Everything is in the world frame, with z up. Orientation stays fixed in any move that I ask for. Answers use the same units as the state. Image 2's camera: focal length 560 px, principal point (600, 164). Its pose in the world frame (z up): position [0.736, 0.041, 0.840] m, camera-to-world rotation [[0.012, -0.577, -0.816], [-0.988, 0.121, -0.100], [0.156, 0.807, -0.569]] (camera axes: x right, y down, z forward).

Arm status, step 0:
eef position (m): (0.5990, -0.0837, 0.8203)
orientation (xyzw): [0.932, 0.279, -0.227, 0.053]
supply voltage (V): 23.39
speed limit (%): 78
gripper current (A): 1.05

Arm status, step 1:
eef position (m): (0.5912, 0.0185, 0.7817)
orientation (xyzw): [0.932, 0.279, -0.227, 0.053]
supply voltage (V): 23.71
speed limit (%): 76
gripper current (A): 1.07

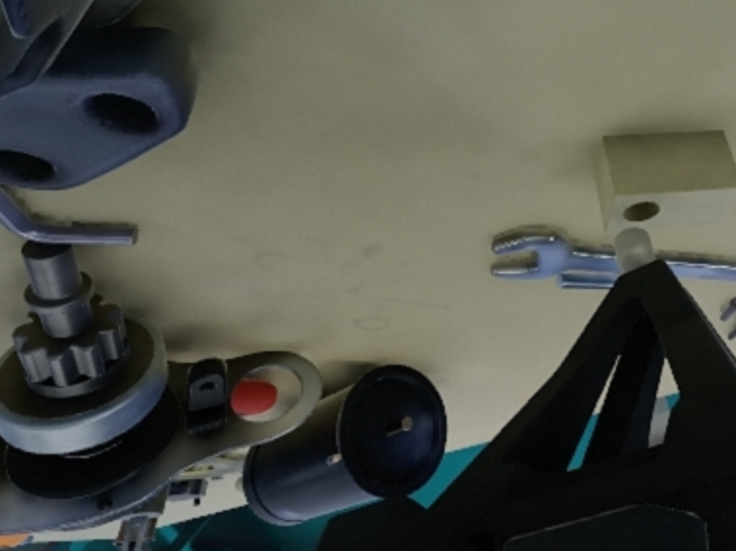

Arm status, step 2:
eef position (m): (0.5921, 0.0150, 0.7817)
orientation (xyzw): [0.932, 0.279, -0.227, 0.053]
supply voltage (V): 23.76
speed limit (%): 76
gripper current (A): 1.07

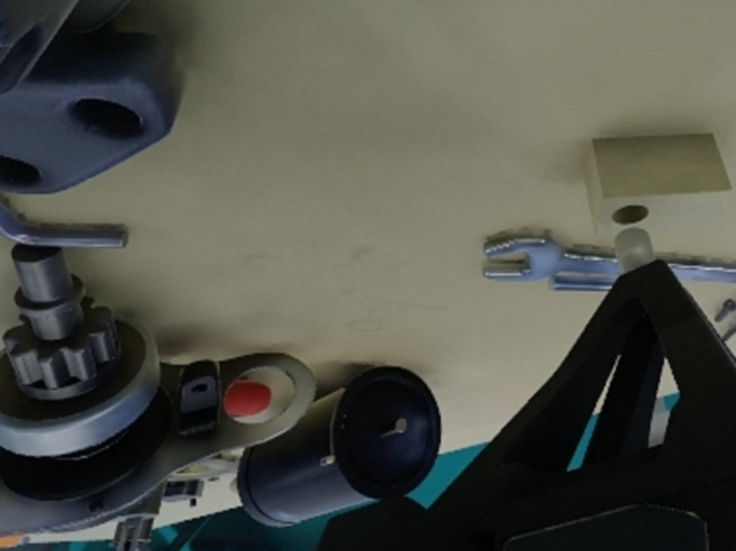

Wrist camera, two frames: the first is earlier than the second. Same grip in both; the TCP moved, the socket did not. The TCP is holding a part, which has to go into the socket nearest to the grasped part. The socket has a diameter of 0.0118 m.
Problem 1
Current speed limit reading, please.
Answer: 76%

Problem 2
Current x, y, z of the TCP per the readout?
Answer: (0.5921, 0.0150, 0.7817)

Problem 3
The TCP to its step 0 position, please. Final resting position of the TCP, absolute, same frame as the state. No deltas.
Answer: (0.5990, -0.0837, 0.8203)
